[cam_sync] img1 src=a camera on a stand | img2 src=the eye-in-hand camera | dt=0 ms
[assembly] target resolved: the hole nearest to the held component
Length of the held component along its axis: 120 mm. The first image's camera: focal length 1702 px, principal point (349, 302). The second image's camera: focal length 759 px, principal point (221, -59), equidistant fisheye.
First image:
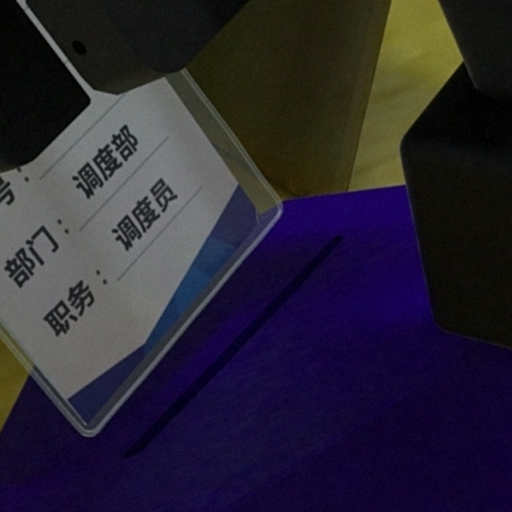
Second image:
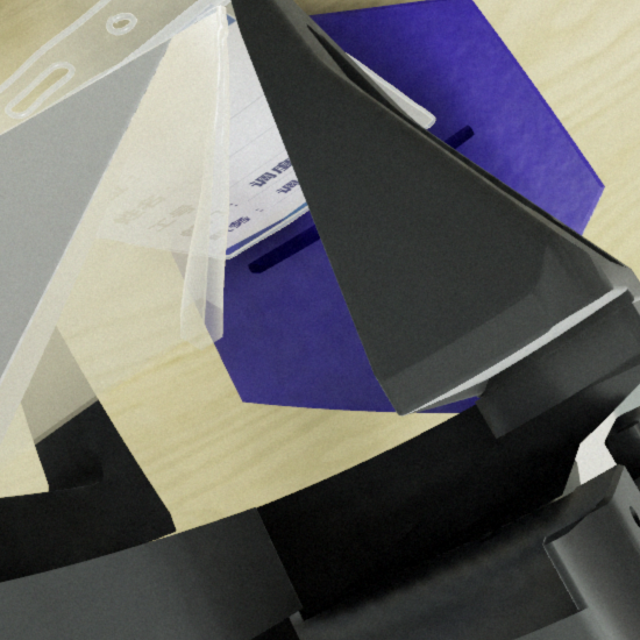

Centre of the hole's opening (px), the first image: (242, 339)
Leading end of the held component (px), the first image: (194, 321)
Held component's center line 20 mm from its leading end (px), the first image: (138, 247)
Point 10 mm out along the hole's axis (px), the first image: (220, 300)
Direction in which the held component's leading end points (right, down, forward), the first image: [0.54, 0.76, 0.36]
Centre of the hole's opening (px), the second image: (359, 205)
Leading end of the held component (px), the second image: (329, 195)
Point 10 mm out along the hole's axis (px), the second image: (349, 203)
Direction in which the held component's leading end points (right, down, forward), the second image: [0.54, 0.42, 0.73]
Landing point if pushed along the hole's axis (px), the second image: (338, 197)
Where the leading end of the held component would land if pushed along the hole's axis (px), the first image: (212, 352)
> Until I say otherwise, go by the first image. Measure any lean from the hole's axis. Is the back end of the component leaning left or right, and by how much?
Left, 7°
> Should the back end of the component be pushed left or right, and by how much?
Right, 7°
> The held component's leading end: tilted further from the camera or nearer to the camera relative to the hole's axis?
Nearer
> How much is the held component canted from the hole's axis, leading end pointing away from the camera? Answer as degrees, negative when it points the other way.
-3
